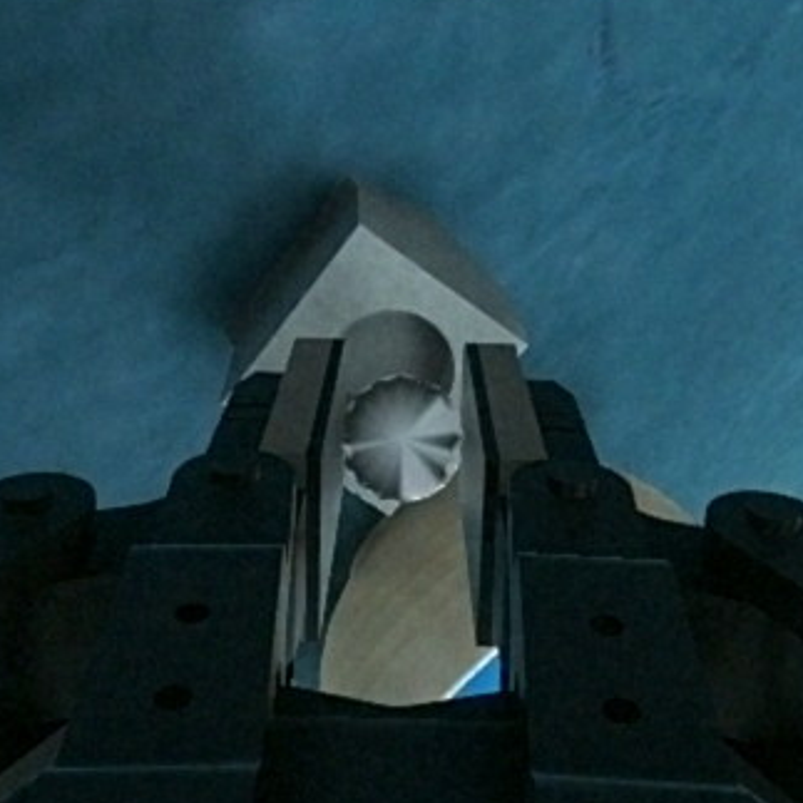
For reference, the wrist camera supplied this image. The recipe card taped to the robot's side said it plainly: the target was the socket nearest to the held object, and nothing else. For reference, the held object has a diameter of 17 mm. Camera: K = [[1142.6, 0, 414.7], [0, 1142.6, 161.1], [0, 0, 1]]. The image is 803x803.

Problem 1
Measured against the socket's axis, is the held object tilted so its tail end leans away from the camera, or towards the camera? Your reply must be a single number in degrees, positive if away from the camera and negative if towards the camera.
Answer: -25
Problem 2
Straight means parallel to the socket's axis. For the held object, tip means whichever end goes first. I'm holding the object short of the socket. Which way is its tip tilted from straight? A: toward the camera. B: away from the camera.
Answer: B
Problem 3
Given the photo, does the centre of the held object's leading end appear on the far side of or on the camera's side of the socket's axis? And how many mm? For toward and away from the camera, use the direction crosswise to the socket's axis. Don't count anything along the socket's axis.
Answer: camera's side, 4.6 mm
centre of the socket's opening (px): x=390, y=371
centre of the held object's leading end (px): x=403, y=437
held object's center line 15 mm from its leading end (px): x=402, y=438
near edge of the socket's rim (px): x=385, y=310
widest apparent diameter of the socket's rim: 129 px
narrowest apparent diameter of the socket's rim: 120 px
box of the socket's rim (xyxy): [326, 310, 454, 430]
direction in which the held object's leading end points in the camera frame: [0.00, 0.22, 0.97]
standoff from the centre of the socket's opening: 36.0 mm
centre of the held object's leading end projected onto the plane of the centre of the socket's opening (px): x=393, y=345
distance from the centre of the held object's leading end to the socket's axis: 4.7 mm
